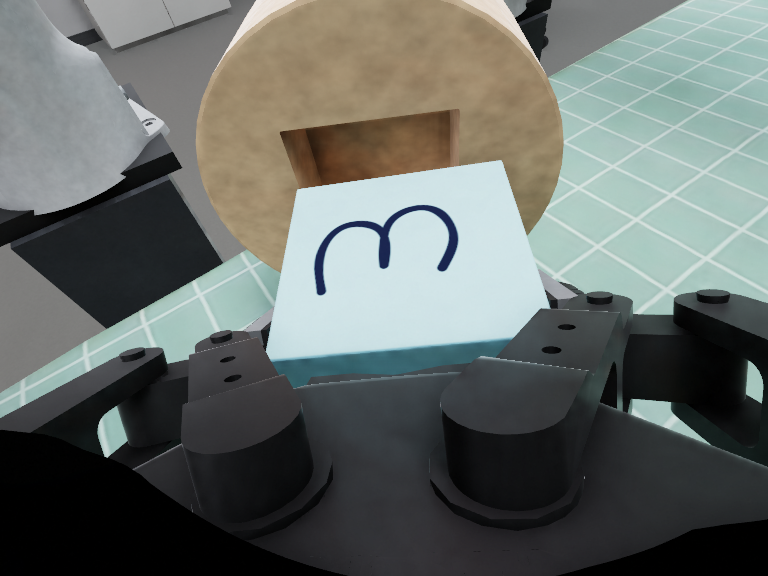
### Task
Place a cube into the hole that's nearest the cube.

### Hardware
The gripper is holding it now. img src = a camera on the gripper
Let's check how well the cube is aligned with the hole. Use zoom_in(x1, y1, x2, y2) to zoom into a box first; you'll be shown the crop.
zoom_in(210, 40, 640, 470)
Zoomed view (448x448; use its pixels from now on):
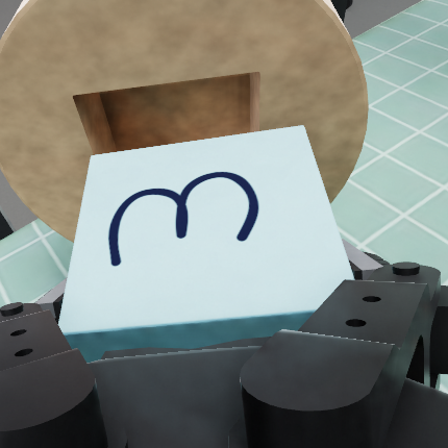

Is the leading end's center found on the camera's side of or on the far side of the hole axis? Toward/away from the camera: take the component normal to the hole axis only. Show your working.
Leading end at (206, 215), hole at (177, 161)
Gap along the axis ≈ 32.2 mm
Pushed straight in, it lands at (203, 161)
Its miss has a component of 1.7 px away from the camera
Scale that way ≈ 1.87 px/mm
Offset = 1.7 / 1.87 = 0.9 mm
Answer: far side

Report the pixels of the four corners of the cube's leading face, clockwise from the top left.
(90, 154), (304, 123), (293, 261), (140, 277)

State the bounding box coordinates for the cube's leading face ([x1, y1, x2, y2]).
[90, 123, 304, 277]

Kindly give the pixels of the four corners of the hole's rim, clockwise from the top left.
(71, 95), (260, 71), (258, 211), (118, 224)

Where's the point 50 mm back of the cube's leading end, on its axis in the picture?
(214, 332)

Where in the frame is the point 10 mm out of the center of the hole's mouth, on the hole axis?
(177, 176)

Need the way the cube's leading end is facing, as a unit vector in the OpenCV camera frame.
[-0.01, -0.78, 0.62]

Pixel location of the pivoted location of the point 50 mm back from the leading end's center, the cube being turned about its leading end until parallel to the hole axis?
(212, 332)

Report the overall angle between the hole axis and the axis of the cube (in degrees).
1 degree
